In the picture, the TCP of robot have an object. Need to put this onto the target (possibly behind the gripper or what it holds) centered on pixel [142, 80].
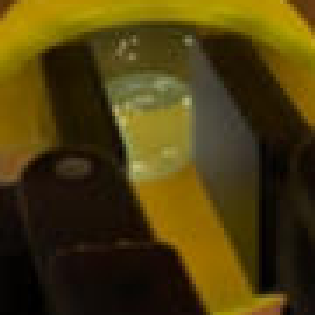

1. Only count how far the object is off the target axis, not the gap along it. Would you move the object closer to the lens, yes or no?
Yes
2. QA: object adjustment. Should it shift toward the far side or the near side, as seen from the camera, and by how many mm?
Near side, 3 mm
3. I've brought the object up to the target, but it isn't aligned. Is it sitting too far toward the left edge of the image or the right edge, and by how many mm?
The left edge, 2 mm
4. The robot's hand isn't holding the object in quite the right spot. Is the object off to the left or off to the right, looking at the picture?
It's off to the left.
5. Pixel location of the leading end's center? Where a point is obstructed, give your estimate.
[136, 116]
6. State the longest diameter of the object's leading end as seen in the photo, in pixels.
132 px
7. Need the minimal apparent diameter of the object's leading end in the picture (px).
95 px
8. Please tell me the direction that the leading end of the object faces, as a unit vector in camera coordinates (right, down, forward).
[-0.05, -0.59, 0.80]
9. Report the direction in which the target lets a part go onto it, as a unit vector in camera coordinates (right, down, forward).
[0.08, -0.53, 0.84]
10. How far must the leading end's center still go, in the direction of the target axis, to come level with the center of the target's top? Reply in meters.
0.006 m
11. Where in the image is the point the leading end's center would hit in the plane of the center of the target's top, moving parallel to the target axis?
[134, 95]
